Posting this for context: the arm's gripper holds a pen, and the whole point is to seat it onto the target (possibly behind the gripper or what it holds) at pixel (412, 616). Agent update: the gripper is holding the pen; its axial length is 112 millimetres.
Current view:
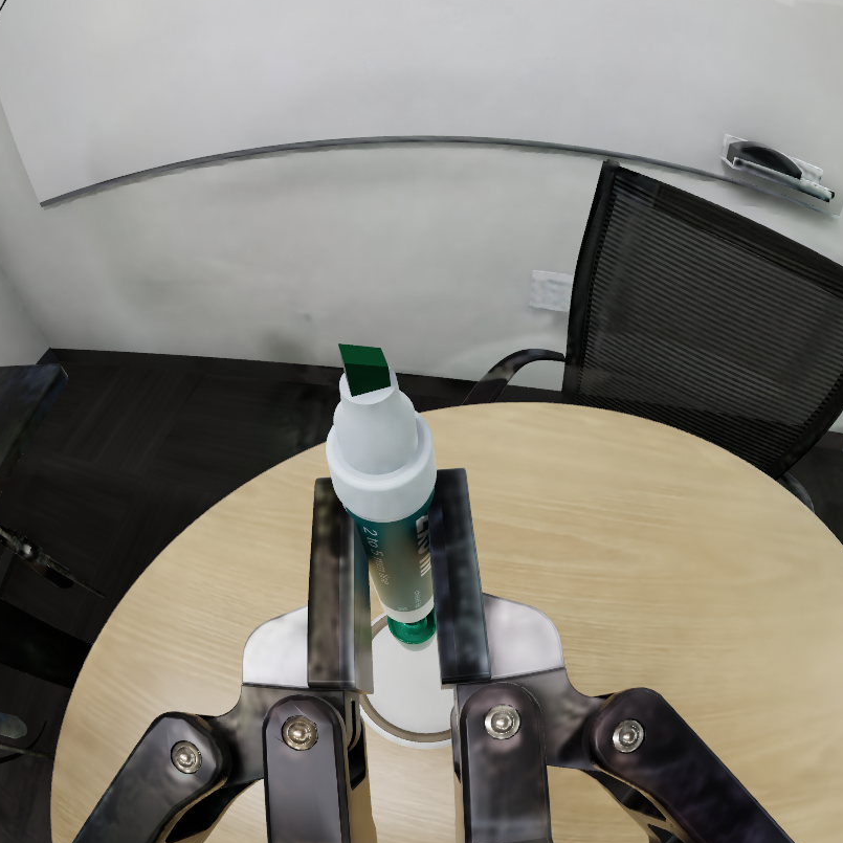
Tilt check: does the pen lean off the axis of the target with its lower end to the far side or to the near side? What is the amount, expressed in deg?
Far side, 4°
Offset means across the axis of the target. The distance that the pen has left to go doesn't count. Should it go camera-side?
Yes.
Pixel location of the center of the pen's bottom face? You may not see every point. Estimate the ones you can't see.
(407, 597)
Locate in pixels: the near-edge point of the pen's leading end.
(412, 622)
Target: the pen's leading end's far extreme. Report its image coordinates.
(402, 571)
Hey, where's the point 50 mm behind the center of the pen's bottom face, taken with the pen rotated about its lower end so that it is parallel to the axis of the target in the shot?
(395, 532)
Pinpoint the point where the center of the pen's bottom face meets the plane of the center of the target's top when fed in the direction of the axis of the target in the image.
(409, 607)
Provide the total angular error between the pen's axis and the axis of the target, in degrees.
4°
